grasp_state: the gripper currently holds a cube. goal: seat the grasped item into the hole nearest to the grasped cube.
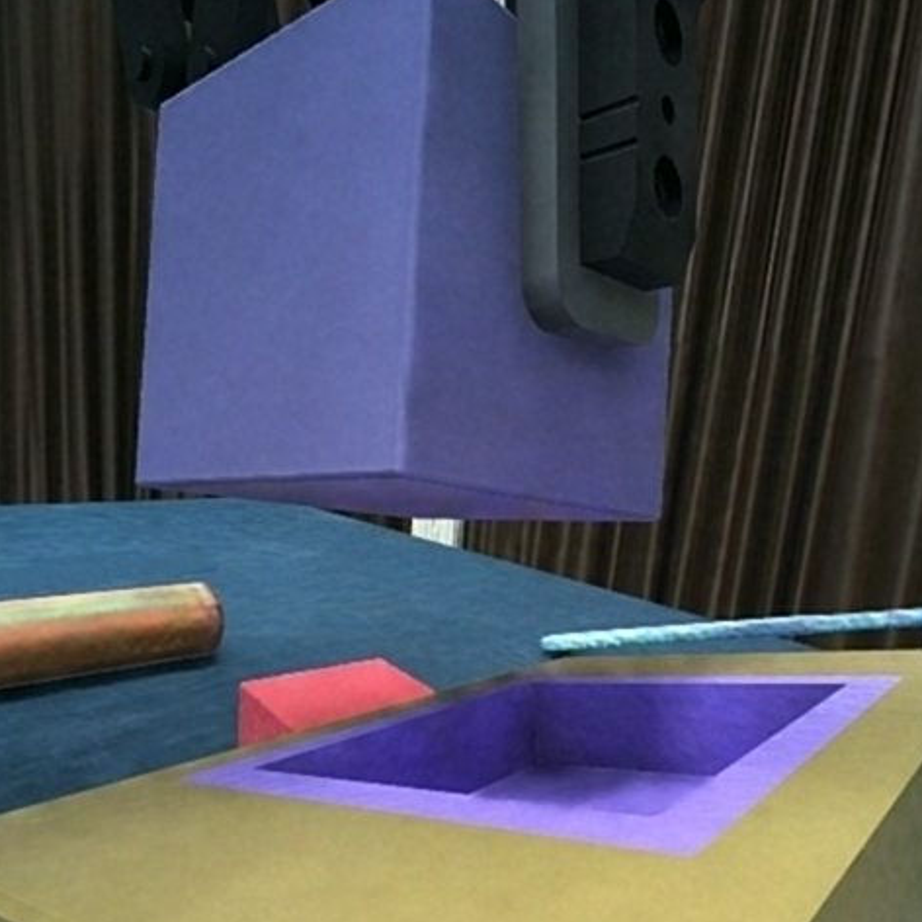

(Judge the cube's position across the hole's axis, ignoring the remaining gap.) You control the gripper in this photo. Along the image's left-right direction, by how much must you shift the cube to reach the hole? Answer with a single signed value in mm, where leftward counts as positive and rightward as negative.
-17 mm
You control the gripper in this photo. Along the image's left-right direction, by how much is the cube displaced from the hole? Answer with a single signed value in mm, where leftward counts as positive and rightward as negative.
+17 mm
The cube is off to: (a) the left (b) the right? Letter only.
a
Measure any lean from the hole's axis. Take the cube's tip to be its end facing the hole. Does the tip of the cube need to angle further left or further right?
Further right
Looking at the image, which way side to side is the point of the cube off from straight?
Left
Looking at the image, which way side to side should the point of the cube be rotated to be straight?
Right
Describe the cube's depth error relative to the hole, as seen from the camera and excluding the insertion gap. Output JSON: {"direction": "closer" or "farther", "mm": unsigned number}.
{"direction": "farther", "mm": 15}
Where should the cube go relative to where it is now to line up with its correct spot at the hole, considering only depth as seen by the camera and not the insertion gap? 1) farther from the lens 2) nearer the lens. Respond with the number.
2
